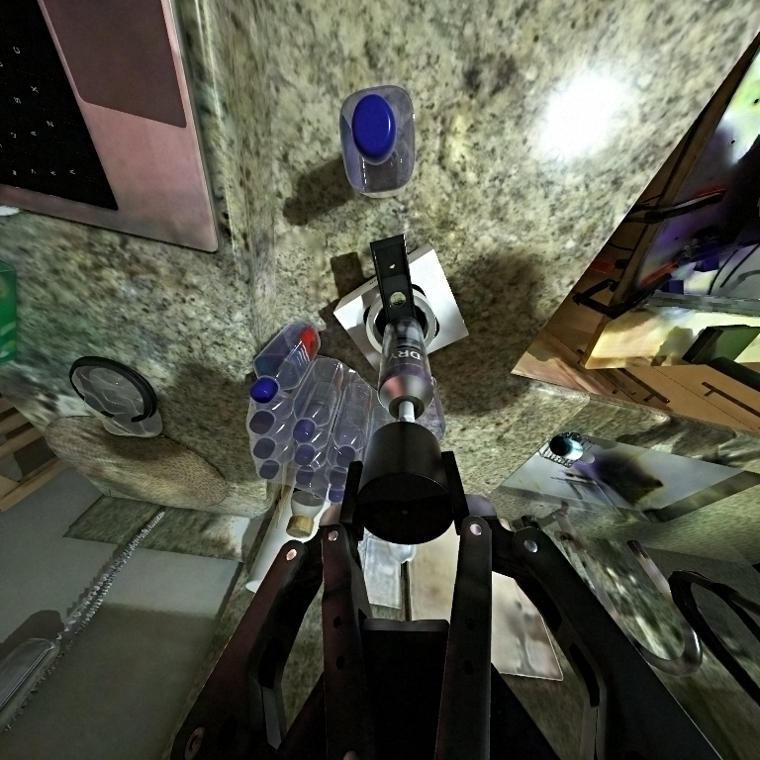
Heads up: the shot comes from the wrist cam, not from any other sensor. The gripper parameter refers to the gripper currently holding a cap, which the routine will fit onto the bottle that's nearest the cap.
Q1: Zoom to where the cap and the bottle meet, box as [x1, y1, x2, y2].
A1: [300, 410, 440, 550]
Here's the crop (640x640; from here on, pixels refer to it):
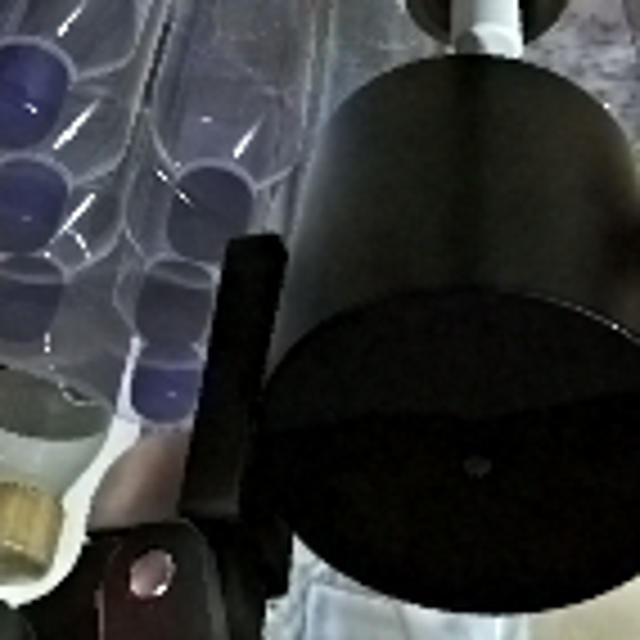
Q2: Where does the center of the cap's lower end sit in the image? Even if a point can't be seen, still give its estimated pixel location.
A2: [471, 197]
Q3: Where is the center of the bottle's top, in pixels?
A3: [488, 52]
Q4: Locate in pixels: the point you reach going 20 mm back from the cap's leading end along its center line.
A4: [473, 293]
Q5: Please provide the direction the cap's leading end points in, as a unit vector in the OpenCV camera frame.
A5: [0.08, -0.36, 0.93]
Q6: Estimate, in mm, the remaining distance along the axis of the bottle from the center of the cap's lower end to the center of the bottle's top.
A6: 27.8 mm
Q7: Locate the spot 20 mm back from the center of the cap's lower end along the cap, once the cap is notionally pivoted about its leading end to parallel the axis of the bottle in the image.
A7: [474, 320]
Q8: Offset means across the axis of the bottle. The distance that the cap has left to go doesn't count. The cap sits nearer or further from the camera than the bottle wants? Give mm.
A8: Further, 2.6 mm.
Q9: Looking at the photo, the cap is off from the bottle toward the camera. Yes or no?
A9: No
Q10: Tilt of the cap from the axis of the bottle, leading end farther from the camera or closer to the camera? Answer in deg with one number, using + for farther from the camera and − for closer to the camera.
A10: +16
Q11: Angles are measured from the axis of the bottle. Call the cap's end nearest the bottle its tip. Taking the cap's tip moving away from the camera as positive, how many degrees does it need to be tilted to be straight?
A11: -16°
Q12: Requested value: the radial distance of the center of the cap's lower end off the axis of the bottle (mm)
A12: 4.4
